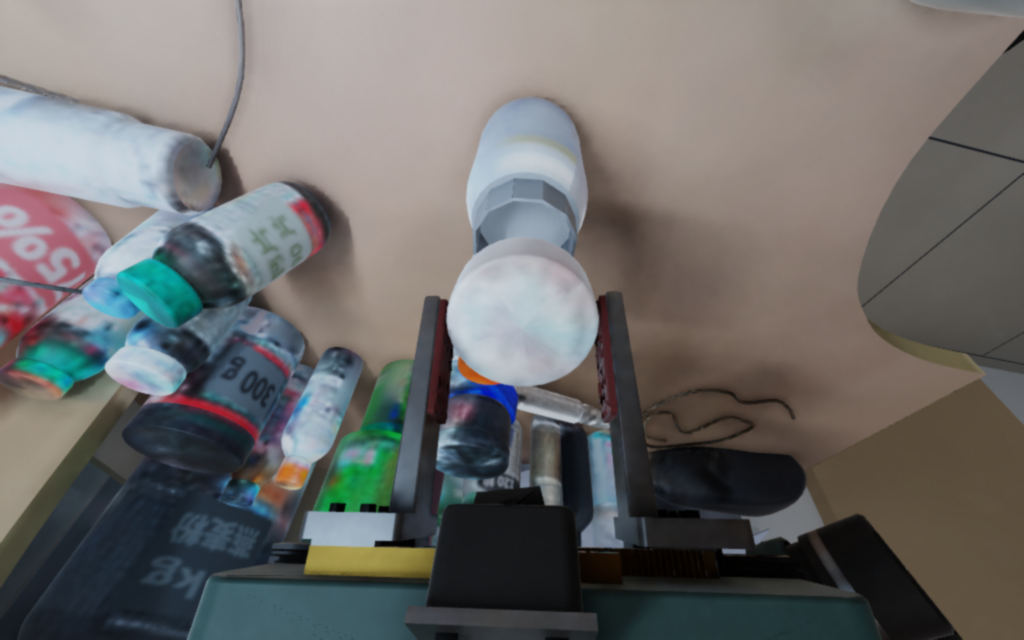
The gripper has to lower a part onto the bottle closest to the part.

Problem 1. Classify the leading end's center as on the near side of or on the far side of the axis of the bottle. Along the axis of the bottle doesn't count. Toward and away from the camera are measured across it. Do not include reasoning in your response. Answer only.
far side

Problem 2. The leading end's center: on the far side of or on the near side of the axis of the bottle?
far side

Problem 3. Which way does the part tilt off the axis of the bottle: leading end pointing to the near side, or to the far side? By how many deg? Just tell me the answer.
17 degrees to the far side

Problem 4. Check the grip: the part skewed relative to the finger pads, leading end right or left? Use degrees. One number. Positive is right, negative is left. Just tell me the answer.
-1
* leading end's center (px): (523, 301)
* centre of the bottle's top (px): (523, 245)
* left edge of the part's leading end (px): (455, 298)
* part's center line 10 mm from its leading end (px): (522, 314)
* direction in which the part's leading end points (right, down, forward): [0.05, -0.49, 0.87]
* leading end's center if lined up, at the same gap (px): (520, 295)
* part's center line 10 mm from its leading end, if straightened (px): (522, 320)
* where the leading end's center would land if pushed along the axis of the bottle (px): (525, 251)
